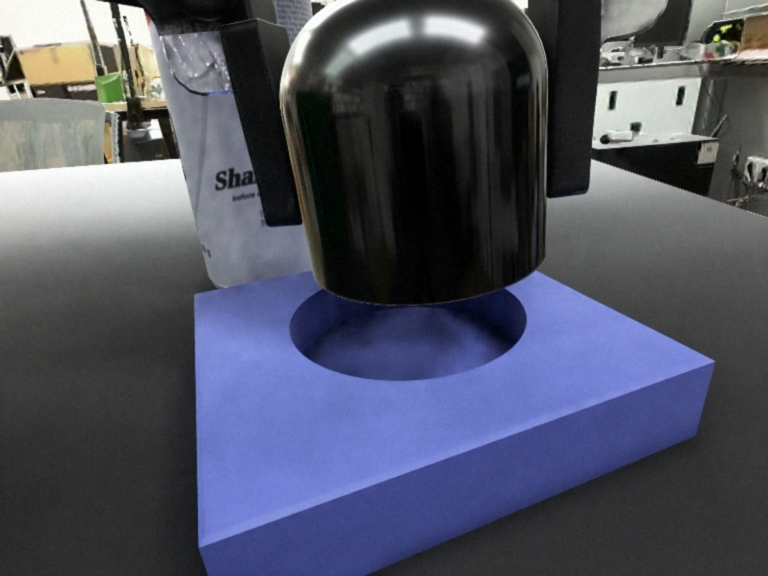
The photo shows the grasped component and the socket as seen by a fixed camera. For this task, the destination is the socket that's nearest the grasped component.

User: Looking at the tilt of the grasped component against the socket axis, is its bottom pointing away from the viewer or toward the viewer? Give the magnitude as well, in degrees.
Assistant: 0°

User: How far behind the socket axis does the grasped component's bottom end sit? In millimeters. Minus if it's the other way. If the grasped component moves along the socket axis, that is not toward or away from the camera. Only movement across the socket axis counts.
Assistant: 4.7

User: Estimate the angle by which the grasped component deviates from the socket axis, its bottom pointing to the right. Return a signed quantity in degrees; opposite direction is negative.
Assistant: 3

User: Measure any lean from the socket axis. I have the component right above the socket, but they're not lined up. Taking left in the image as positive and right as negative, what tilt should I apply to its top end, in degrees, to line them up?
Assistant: -3°

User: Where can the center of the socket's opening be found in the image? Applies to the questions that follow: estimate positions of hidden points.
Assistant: (405, 311)

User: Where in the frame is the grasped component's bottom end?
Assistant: (425, 254)

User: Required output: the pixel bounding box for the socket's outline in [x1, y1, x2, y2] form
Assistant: [289, 268, 525, 380]

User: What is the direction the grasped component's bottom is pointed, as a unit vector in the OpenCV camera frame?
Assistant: [0.13, 0.90, 0.41]

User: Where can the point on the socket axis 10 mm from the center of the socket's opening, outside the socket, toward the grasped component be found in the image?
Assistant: (403, 272)

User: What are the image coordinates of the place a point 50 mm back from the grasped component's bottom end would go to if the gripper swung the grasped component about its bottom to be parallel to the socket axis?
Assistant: (417, 4)

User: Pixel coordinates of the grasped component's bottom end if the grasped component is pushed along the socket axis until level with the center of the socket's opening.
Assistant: (427, 302)

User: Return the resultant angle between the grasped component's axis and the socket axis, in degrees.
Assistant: 3°
